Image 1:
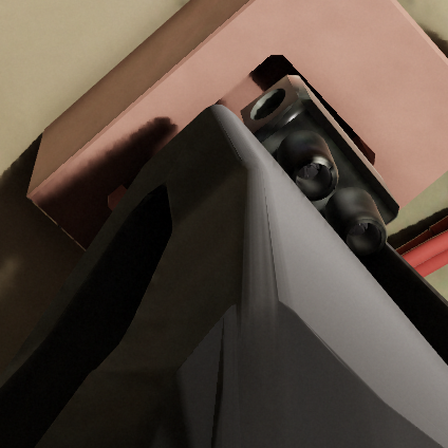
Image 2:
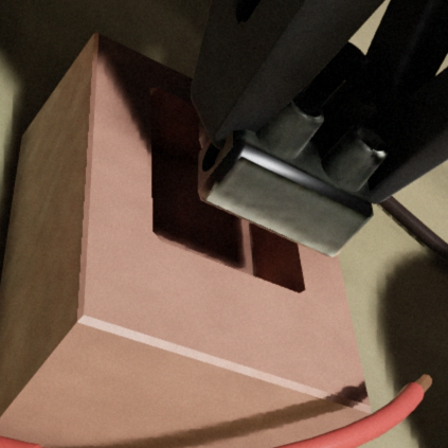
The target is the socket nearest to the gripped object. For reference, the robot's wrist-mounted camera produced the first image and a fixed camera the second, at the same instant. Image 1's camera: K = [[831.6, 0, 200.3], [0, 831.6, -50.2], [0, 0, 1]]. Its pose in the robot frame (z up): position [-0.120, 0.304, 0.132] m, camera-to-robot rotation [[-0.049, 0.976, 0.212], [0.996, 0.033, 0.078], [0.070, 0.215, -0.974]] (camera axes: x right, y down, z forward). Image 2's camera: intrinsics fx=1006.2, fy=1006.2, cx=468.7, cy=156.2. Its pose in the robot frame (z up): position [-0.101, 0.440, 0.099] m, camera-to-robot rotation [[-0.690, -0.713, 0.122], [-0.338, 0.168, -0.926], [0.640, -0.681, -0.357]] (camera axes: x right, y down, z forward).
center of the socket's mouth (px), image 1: (242, 180)
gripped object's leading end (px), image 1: (246, 193)
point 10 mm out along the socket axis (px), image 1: (251, 216)
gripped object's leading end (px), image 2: (262, 160)
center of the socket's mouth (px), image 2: (225, 185)
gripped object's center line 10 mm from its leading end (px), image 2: (303, 110)
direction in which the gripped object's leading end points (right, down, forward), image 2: [-0.63, 0.68, 0.37]
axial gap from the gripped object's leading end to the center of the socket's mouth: 0.7 cm
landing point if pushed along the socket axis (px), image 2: (234, 193)
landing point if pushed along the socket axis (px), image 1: (240, 169)
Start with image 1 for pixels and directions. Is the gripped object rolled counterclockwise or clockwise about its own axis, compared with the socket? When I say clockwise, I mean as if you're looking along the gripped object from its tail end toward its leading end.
clockwise
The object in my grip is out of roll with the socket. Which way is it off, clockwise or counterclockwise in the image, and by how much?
Clockwise, by 4°.
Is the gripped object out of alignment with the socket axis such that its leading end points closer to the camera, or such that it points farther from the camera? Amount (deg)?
0°
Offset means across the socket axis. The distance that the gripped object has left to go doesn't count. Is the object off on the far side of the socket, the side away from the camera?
No
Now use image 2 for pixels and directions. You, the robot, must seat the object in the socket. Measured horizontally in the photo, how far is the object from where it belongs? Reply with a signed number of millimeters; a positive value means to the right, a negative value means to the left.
+2 mm
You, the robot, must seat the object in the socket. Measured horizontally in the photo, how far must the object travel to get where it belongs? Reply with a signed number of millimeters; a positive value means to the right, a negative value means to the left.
-2 mm
